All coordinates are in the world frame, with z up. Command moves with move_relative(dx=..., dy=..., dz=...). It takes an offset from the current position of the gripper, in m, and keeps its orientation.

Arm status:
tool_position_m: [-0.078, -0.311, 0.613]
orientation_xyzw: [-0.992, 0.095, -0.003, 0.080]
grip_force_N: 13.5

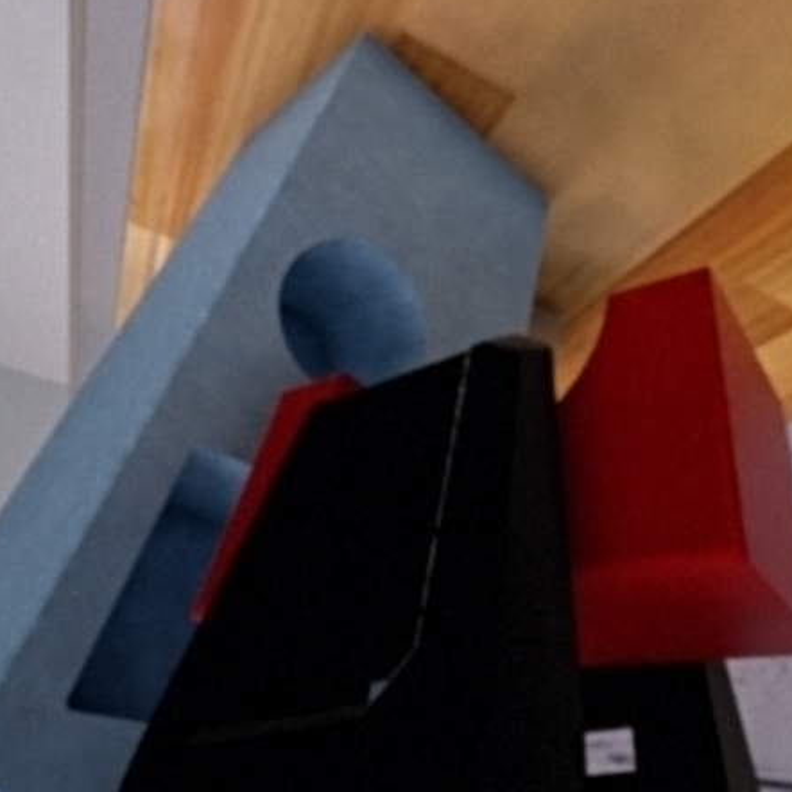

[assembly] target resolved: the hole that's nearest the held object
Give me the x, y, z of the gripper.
[-0.078, -0.311, 0.613]
